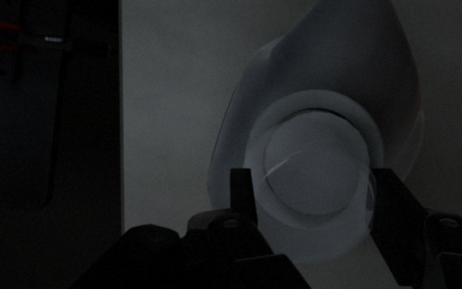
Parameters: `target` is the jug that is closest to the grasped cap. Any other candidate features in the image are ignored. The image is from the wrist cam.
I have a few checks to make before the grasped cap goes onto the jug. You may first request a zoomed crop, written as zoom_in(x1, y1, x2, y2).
zoom_in(220, 69, 440, 289)
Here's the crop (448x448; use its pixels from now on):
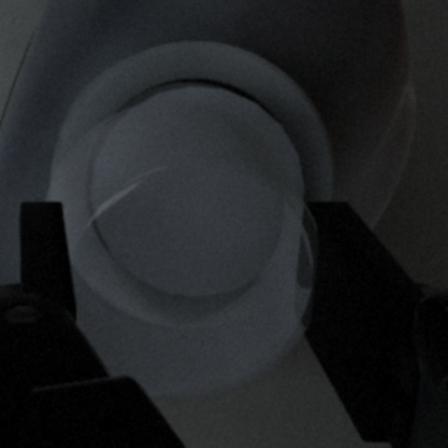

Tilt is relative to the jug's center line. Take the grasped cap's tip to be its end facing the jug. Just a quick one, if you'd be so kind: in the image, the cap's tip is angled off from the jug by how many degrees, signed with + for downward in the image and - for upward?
-16°

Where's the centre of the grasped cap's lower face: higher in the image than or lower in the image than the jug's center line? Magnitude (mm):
4 mm lower

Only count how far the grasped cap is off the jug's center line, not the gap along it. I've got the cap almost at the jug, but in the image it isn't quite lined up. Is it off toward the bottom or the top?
bottom

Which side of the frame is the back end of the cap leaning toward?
Right

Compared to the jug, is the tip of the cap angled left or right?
Left.

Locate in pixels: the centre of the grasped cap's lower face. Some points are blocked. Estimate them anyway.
x=166, y=219

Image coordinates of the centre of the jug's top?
x=197, y=192

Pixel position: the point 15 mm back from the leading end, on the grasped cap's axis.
x=179, y=255

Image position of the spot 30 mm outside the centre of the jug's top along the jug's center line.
x=211, y=212

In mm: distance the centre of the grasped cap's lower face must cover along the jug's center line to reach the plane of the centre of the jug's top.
Can't tell exactly from nearly end-on: about 0 to 16 mm. A look from the side would help.

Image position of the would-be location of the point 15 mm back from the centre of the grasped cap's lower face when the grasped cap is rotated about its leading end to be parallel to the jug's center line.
x=170, y=231

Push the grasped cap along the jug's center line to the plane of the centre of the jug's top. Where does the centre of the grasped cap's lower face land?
x=164, y=214
